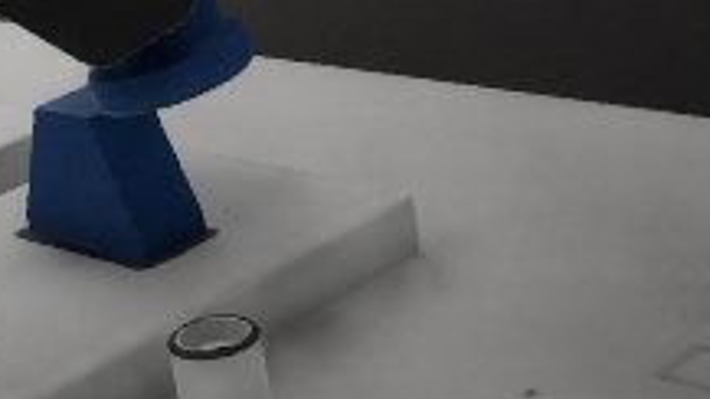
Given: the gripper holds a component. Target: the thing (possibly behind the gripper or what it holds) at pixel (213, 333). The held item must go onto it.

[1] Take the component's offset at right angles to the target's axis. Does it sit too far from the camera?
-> Yes.

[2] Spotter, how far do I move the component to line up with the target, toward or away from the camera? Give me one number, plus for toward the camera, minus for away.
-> +3.3 mm

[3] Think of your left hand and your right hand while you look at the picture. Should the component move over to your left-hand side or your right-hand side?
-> It should move over to the left-hand side.

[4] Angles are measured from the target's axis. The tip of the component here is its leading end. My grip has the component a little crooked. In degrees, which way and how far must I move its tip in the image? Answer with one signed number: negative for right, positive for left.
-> 10°

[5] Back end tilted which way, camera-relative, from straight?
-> Away from the camera.

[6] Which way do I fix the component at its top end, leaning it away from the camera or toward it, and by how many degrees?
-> Toward the camera, 3°
